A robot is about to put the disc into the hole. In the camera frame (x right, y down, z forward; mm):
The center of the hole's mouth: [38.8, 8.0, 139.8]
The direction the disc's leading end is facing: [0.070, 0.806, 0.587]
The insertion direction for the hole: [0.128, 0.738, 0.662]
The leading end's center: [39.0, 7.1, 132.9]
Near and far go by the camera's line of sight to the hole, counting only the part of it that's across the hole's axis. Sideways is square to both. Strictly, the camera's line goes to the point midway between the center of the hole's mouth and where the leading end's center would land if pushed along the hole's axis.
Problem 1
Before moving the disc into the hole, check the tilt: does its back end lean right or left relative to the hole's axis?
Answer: Right
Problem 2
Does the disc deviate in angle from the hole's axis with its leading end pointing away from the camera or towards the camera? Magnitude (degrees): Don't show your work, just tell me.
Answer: Towards, 6.5 degrees
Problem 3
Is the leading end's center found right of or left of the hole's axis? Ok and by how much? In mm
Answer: Right, 2.0 mm
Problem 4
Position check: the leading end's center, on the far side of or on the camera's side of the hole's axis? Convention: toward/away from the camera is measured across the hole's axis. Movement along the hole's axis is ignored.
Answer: Camera's side
